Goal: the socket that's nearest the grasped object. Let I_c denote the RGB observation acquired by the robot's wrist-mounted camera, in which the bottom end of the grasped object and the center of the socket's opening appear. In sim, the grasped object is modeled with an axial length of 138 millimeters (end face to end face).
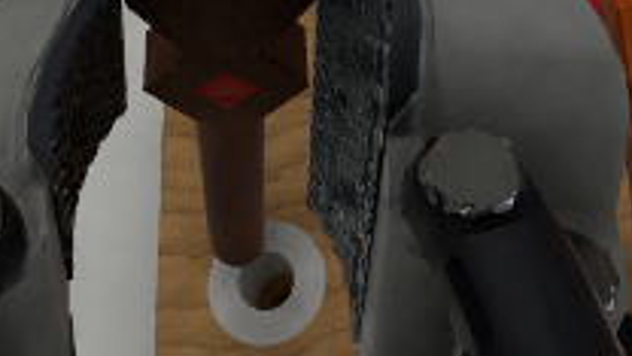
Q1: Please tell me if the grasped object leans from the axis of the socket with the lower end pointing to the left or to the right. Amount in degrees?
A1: 15.2° left
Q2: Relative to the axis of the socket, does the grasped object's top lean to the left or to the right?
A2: Right
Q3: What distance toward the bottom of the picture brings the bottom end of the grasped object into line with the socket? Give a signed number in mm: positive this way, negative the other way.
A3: +6.2
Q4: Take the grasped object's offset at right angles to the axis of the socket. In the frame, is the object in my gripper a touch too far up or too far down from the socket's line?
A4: up
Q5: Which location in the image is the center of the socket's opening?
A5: [265, 280]
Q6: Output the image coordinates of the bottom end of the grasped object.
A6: [237, 245]
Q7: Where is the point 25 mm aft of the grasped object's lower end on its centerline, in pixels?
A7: [234, 194]
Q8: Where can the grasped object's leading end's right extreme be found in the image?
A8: [261, 245]
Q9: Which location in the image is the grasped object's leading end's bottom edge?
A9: [237, 269]
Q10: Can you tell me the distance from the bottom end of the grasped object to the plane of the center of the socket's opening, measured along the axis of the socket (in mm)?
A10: 3.4
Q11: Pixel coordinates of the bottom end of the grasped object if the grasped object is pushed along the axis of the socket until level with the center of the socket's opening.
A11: [242, 251]
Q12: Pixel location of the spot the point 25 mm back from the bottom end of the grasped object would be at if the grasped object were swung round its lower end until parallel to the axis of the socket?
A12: [198, 196]
